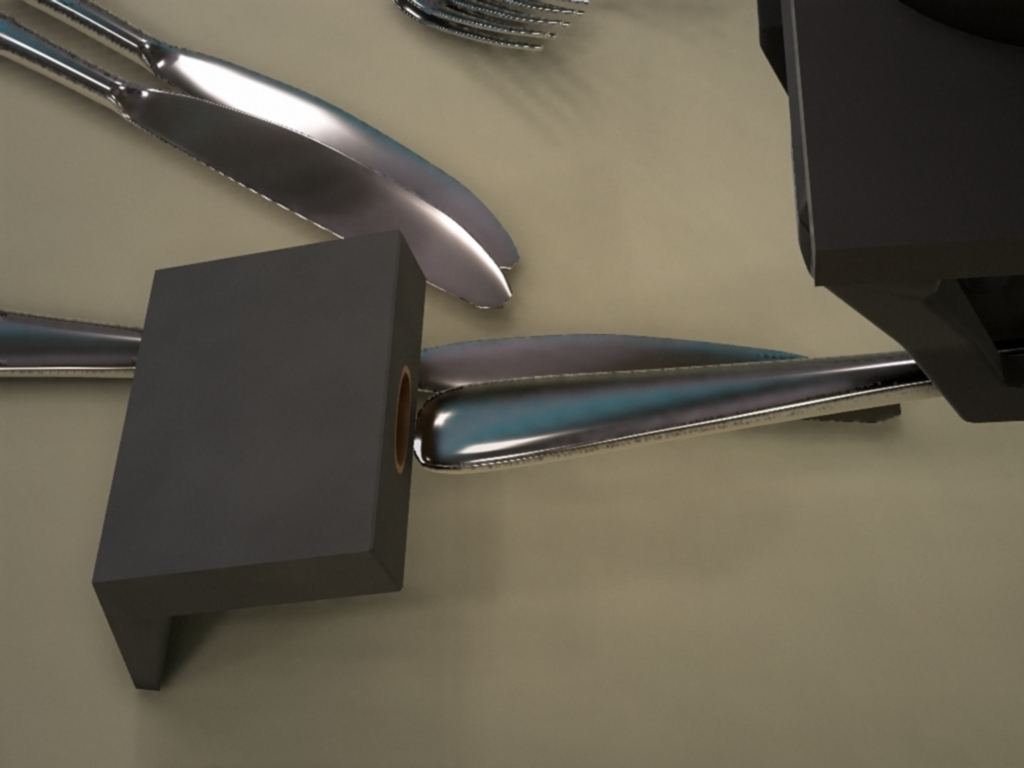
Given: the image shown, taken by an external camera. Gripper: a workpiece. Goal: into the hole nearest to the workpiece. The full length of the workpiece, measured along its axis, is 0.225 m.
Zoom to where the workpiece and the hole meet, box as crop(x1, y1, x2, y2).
crop(370, 200, 750, 580)
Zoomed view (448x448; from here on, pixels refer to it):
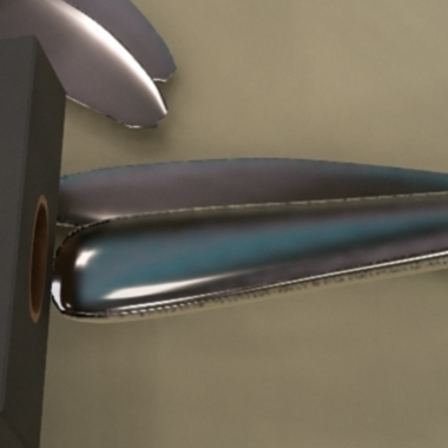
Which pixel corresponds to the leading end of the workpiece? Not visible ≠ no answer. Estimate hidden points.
(54, 275)
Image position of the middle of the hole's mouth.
(39, 257)
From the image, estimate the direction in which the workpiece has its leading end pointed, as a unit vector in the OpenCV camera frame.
[-0.96, 0.12, 0.25]
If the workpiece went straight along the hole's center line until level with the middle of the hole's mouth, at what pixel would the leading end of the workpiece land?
(48, 276)
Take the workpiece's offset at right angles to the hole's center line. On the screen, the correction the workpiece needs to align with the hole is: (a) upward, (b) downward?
(a) upward
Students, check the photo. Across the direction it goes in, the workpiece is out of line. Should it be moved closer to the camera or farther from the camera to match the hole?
Closer
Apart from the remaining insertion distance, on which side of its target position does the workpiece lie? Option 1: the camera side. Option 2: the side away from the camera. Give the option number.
2
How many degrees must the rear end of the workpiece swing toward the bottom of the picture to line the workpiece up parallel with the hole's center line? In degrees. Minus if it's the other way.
-1
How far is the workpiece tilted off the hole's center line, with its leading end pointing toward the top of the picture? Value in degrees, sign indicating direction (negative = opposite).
1
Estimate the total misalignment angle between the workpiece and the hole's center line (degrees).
1°
